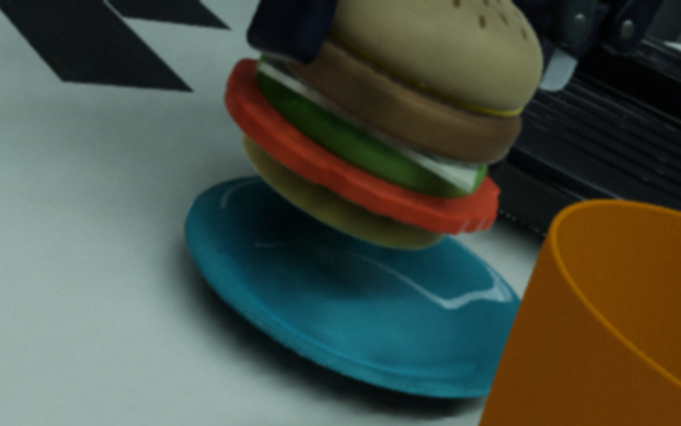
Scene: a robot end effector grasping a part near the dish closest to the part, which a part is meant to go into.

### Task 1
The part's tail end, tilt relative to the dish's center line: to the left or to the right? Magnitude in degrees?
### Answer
5° right
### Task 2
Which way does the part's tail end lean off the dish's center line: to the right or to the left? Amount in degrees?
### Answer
5° right
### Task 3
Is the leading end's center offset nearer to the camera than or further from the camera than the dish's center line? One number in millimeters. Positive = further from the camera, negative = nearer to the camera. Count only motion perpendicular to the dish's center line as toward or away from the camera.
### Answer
17.3
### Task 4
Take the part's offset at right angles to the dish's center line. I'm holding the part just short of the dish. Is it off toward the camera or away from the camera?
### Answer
It's off away from the camera.
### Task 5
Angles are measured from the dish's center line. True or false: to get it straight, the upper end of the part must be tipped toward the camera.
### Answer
True
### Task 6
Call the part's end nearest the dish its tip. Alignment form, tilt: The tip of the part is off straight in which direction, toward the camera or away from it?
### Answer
The tip is off straight by 5° toward the camera.
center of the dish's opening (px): [366, 273]
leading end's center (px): [338, 191]
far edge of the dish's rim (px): [390, 210]
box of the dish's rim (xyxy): [204, 184, 522, 381]
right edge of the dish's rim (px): [526, 342]
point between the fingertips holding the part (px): [367, 134]
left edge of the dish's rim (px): [207, 205]
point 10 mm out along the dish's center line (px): [380, 241]
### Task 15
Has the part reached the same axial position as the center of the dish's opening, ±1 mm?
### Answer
no
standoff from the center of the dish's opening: 11.0 mm
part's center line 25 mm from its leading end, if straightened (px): [372, 108]
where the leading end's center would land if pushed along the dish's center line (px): [323, 225]
